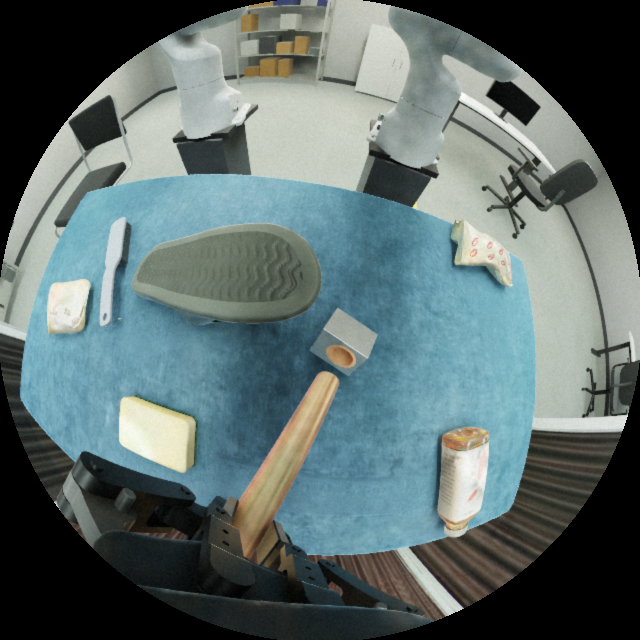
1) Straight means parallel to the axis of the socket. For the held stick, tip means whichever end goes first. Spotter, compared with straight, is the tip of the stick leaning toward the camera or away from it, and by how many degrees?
Away from the camera, 12°
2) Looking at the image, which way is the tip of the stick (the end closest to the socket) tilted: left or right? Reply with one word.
left
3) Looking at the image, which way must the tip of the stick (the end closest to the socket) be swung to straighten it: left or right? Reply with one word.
right
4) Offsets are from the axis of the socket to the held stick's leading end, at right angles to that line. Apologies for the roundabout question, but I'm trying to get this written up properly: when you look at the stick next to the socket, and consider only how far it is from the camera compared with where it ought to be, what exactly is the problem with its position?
It's too far from the camera
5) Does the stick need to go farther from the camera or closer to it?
Closer to the camera, by 4.6 mm.
